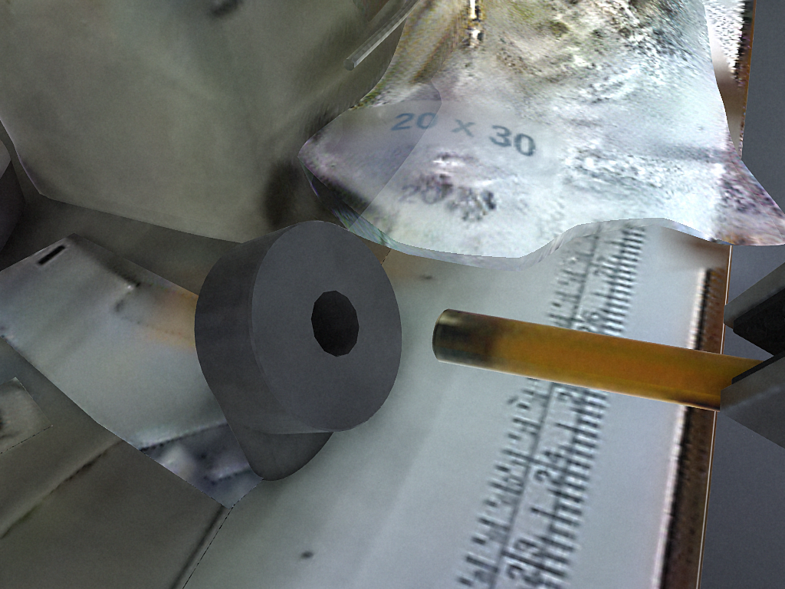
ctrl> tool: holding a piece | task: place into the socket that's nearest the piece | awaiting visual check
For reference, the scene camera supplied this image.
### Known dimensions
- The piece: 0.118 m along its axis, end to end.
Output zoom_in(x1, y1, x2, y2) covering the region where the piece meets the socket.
zoom_in(260, 130, 690, 560)
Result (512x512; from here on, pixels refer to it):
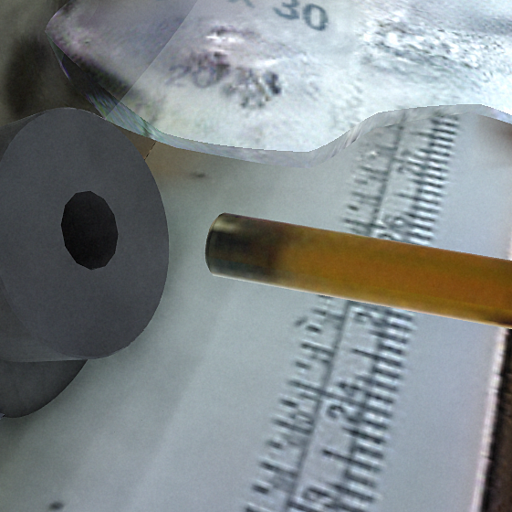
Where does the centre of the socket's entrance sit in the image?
[90, 229]
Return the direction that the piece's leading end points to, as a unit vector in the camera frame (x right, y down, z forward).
[-0.92, -0.14, 0.36]
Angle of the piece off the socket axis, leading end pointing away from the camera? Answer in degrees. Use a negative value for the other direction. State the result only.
-17
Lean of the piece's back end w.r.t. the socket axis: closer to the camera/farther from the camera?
Farther
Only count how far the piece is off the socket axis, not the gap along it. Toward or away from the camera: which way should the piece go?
Toward the camera
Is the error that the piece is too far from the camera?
Yes
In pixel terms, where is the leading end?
[212, 242]
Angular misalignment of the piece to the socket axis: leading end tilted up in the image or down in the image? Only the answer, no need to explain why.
Up
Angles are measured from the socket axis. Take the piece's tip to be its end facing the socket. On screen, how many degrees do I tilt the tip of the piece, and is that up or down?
19°, down
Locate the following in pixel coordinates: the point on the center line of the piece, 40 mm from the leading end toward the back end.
[444, 282]
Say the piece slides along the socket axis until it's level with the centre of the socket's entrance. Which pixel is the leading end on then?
[117, 258]
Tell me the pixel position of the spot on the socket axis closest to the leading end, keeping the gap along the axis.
[186, 211]
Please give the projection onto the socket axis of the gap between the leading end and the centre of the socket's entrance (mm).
23.8 mm
